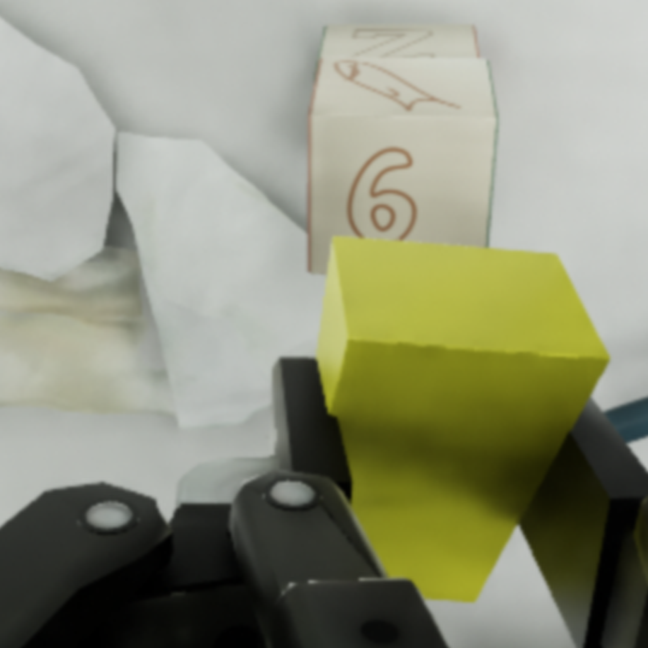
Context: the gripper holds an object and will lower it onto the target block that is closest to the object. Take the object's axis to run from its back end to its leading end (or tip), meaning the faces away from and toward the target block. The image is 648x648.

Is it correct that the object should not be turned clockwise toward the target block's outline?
Yes

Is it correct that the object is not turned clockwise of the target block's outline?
No

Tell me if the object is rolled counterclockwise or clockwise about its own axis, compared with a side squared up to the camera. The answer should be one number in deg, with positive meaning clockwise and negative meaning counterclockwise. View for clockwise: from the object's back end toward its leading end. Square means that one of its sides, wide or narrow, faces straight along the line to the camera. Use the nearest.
18.1

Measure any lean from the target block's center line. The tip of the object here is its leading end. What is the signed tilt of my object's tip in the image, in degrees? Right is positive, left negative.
-6.9°

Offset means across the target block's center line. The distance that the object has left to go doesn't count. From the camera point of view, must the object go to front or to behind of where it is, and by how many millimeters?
To front, 17 mm

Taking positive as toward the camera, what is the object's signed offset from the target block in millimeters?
-17 mm

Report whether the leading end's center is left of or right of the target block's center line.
Right

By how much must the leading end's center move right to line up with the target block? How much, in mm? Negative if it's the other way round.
-2
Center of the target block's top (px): x=398, y=200
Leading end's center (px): x=409, y=433
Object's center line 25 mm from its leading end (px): x=433, y=550
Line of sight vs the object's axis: 36.1°
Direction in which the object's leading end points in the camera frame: [0.01, -0.47, 0.89]
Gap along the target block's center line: 41 mm
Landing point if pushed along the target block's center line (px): x=410, y=290
